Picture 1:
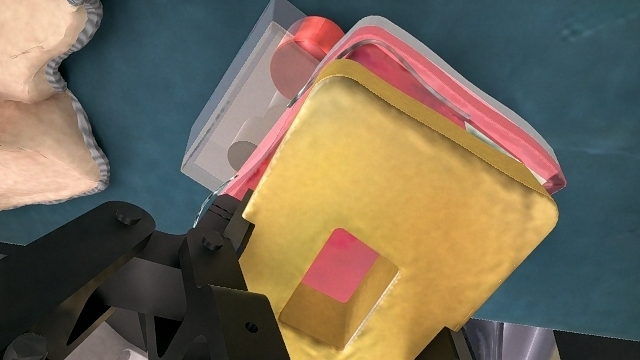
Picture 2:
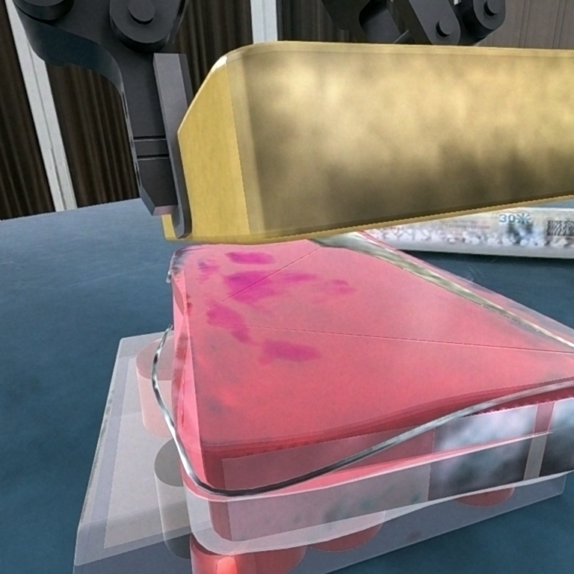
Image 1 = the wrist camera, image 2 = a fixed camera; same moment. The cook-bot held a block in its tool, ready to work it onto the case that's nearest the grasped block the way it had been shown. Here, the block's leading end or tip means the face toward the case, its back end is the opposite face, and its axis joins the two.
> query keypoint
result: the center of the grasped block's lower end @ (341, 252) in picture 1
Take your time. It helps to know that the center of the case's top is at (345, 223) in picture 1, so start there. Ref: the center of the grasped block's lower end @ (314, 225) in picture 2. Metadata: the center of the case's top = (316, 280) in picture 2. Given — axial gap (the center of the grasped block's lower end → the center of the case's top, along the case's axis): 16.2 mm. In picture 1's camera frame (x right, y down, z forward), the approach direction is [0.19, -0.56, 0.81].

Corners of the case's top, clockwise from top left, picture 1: (365, 11), (574, 184), (334, 348), (178, 251)
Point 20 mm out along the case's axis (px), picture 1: (337, 261)
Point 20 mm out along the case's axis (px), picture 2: (314, 212)
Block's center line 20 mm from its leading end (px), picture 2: (306, 151)
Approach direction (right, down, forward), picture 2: [0.04, 0.94, 0.35]
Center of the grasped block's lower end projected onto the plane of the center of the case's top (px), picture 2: (315, 279)
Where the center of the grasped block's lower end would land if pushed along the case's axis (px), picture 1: (347, 222)

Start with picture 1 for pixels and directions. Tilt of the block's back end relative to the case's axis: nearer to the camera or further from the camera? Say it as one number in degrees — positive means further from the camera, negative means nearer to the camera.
-11

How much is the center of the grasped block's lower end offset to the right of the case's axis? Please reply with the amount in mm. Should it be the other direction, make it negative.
+0.6

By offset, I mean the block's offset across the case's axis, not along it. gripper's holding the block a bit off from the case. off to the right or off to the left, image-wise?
to the right

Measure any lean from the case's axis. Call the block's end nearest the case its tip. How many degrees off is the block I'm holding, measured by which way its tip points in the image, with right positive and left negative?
-4°

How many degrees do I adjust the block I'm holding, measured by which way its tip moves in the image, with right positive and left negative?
4°

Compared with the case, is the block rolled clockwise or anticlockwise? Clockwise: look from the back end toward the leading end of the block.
Anticlockwise

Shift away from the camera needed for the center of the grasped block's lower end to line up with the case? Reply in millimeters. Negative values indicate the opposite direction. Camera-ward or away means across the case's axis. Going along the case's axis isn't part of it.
+0.8

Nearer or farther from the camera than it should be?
nearer

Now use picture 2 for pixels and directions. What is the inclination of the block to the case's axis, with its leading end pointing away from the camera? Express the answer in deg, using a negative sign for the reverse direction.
-11

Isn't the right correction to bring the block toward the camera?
Yes

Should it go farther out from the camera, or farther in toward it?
Farther in toward the camera, 1.0 mm.
